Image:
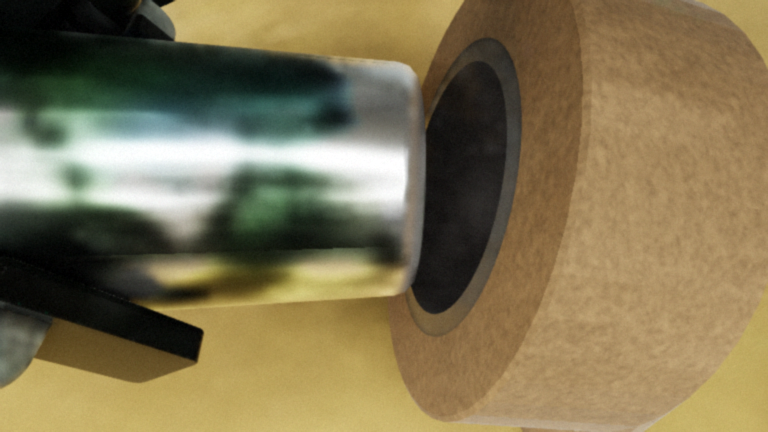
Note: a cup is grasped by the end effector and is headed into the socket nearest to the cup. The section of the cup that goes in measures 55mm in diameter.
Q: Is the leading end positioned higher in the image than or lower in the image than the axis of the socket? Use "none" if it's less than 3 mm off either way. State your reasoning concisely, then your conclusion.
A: Leading end at (414, 181), socket at (444, 188)
Gap along the axis ≈ 7.2 mm
Pushed straight in, it lands at (444, 186)
Its miss has a component of 1.5 px toward the top of the picture
Scale that way ≈ 4.33 px/mm
Offset = 1.5 / 4.33 = 0.3 mm
Final answer: none
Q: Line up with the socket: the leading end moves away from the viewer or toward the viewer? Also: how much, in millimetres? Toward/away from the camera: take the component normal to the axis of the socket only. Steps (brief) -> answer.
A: Leading end at (414, 181), socket at (444, 188)
Gap along the axis ≈ 7.2 mm
Pushed straight in, it lands at (444, 186)
Its miss has a component of 0.4 px away from the viewer
Scale that way ≈ 1.44 px/mm
Offset = 0.4 / 1.44 = 0.3 mm
Final answer: 0.3 mm toward
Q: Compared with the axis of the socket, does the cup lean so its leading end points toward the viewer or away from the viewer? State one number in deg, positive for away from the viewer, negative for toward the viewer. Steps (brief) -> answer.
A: If it were straight, the cup would be seen about 74° from end-on
It's seen about 84° from end-on
Its back end leans 84 - 74 = 10° away from the viewer, so its leading end points toward the viewer
Final answer: -10
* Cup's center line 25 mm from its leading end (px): (304, 179)
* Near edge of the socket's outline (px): (499, 198)
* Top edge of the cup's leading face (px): (417, 72)
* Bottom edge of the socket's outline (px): (420, 307)
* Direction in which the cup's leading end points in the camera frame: [1.00, 0.01, 0.03]
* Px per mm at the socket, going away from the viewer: 1.4
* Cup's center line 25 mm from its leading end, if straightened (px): (305, 161)
